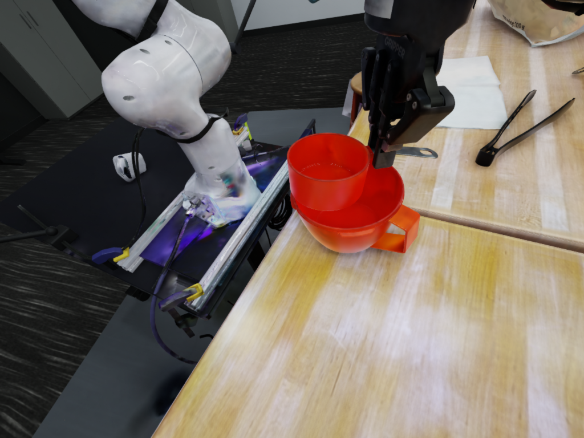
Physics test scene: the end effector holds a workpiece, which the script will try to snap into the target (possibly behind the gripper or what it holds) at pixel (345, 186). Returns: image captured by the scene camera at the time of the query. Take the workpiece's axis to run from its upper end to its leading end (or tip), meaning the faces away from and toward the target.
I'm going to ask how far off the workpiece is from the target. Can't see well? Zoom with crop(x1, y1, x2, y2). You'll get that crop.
crop(170, 70, 460, 360)
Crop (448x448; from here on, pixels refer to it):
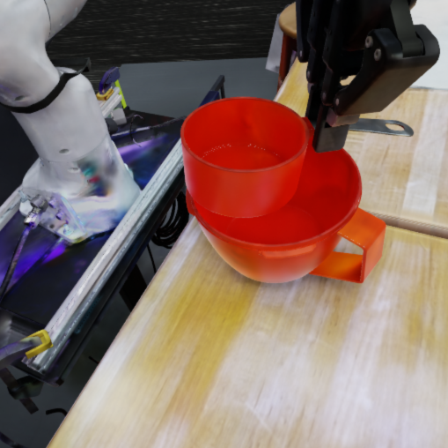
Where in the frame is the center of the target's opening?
(271, 179)
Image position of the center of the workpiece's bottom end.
(240, 178)
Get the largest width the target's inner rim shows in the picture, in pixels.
167 px
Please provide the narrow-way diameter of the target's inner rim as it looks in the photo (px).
115 px
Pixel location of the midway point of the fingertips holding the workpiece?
(321, 139)
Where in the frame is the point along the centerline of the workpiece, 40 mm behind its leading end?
(243, 135)
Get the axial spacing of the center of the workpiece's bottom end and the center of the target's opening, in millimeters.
16.6 mm
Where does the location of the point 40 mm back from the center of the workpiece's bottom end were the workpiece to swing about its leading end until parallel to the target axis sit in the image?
(236, 137)
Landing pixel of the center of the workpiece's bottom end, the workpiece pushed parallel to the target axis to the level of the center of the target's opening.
(242, 193)
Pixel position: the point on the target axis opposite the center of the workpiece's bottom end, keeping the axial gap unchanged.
(271, 164)
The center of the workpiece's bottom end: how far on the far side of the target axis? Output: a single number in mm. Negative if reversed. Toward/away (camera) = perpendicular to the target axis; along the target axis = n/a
-13.6
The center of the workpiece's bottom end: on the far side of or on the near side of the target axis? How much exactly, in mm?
near side, 13.6 mm
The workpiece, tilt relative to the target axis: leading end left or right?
left
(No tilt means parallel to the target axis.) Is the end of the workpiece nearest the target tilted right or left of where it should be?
left
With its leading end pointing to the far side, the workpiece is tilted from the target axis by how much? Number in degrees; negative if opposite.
-2
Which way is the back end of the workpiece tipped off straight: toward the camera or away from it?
The back end is tipped away from the camera.
